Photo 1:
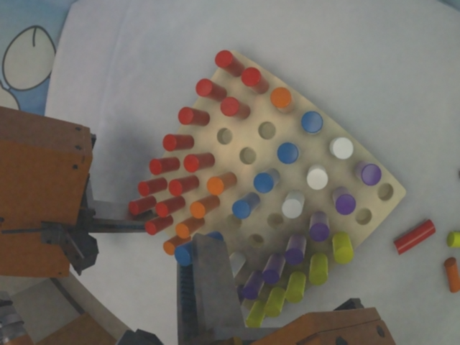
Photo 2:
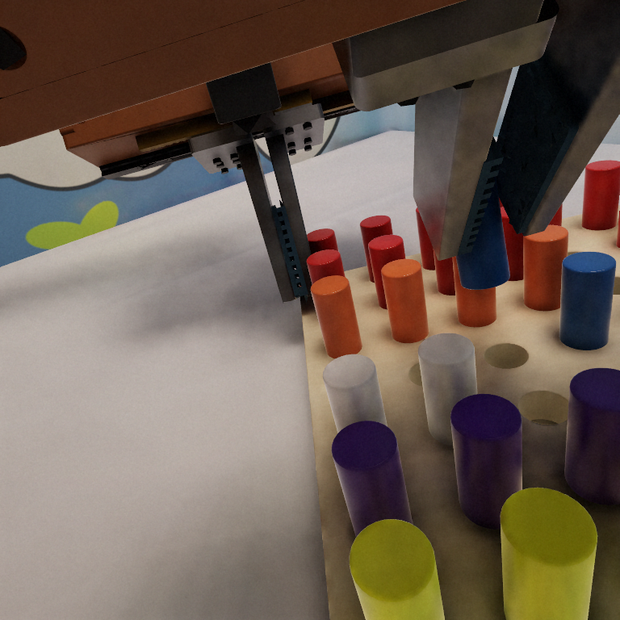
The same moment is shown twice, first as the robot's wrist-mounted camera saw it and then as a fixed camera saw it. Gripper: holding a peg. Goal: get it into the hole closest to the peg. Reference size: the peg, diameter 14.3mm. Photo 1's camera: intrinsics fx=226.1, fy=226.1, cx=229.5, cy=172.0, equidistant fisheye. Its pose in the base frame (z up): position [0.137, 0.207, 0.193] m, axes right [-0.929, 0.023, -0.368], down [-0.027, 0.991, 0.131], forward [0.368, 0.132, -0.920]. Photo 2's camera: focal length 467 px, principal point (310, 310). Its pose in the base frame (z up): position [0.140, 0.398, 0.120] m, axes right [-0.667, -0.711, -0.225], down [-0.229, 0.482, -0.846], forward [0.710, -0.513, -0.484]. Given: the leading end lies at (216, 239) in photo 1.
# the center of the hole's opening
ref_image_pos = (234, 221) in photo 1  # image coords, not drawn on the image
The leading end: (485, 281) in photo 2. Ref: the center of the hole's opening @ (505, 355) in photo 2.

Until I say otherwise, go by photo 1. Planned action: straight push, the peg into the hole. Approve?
Not yet. Swing the peg's tail end 9° to the right and 4° toward the bottom of the picture, pivoting on its leading end. Shift the peg 3.2 mm to the right and 5.1 mm toward the top of the picture. Then push it straight in.
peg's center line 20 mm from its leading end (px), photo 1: (200, 247)
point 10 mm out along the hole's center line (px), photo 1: (229, 225)
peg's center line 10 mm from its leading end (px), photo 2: (480, 250)
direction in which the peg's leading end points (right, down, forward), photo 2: [0.28, 0.91, 0.32]
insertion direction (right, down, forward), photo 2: [0.22, 0.85, 0.48]
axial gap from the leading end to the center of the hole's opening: 30.5 mm
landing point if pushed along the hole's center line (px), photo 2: (489, 360)
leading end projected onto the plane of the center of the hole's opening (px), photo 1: (230, 226)
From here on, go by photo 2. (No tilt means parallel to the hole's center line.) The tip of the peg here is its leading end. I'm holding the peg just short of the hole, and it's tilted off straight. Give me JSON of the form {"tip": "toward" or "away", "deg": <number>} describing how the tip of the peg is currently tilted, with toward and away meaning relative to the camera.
{"tip": "toward", "deg": 8}
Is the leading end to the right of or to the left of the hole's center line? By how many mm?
left, 5.3 mm
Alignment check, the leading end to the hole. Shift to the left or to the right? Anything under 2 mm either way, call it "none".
right
